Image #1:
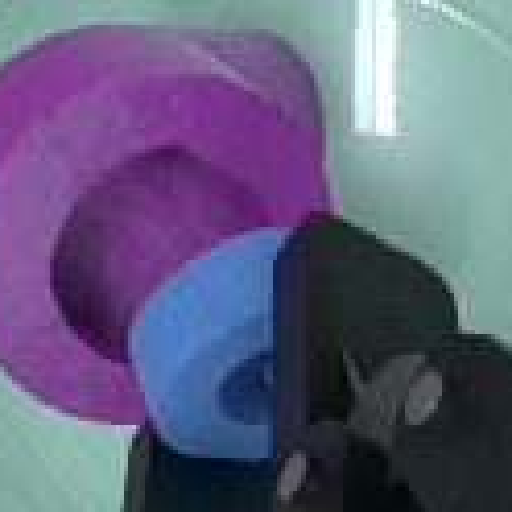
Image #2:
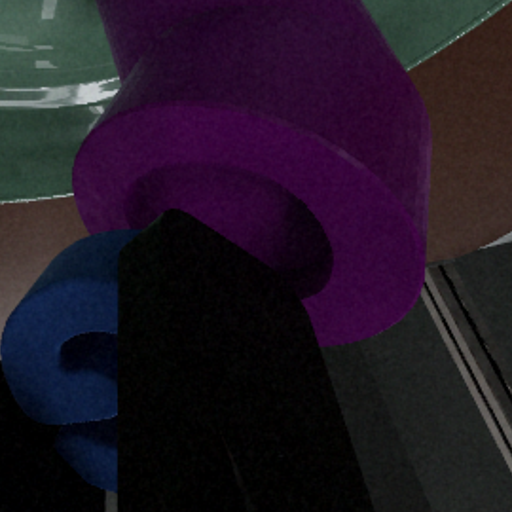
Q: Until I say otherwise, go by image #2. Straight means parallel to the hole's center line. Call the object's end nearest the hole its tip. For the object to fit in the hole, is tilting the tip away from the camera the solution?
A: No
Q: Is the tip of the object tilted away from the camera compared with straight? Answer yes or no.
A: yes
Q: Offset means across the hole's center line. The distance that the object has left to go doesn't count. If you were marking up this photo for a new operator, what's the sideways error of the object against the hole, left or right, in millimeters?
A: Left, 5.2 mm
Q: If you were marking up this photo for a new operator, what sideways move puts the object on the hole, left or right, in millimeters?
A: Right, 5.2 mm
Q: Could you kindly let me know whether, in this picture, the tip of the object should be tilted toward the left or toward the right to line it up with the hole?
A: The tip should be tilted toward the right.
